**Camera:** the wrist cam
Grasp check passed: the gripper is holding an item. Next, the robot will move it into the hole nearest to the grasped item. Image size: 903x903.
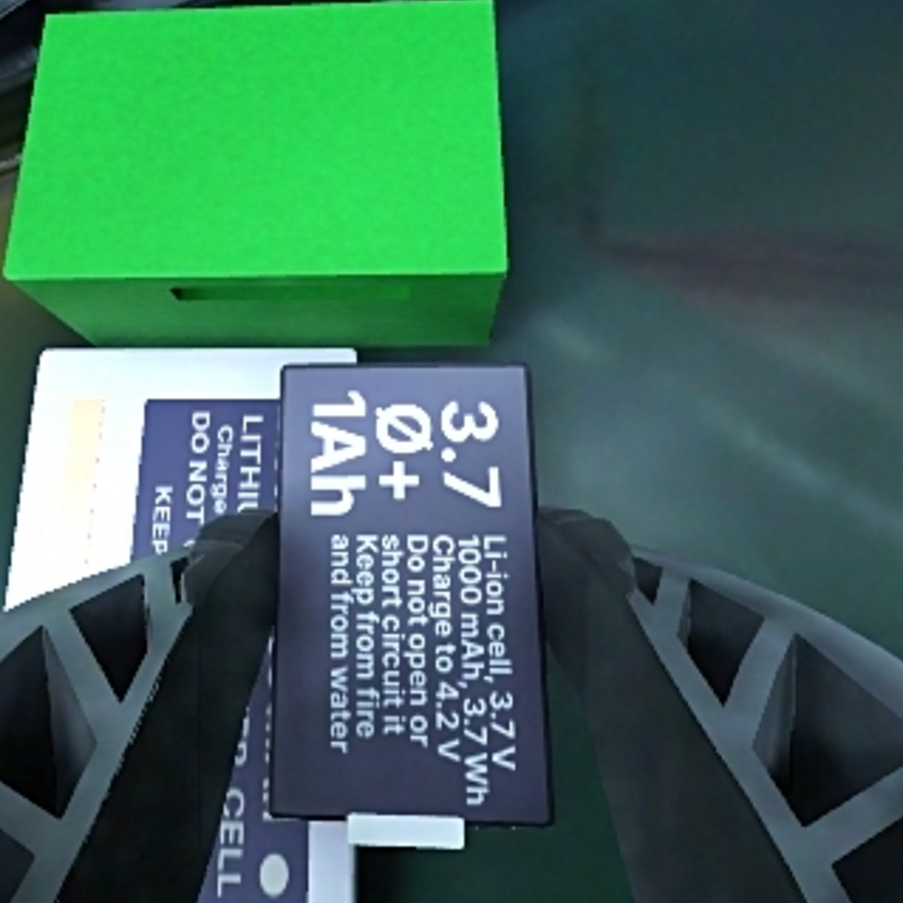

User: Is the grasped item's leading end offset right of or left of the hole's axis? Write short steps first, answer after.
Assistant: Leading end at (404, 364), hole at (291, 293)
Gap along the axis ≈ 10.7 mm
Pushed straight in, it lands at (403, 286)
Its miss has a component of 112.0 px right
Scale that way ≈ 7.27 px/mm
Offset = 112.0 / 7.27 = 15.4 mm
Final answer: right
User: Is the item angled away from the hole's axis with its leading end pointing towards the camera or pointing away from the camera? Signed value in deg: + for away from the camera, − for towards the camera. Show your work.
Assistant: If it were straight, the item would be seen about 77° from end-on
It's seen about 81° from end-on
Its rear end leans 81 - 77 = 4° away from the camera, so its leading end points towards the camera
Final answer: -4
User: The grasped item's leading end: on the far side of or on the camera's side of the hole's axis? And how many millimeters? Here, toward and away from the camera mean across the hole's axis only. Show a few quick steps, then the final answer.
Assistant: Leading end at (404, 364), hole at (291, 293)
Gap along the axis ≈ 10.7 mm
Pushed straight in, it lands at (403, 286)
Its miss has a component of 8.6 px towards the camera
Scale that way ≈ 2.25 px/mm
Offset = 8.6 / 2.25 = 3.8 mm
Final answer: 3.8 mm to the camera's side
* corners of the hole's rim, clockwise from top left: (167, 287), (410, 284), (411, 298), (179, 301)
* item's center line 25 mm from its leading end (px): (406, 568)
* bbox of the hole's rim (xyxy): [167, 284, 411, 301]
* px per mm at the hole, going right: 7.2
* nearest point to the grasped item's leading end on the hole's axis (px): (288, 369)
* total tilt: 4°
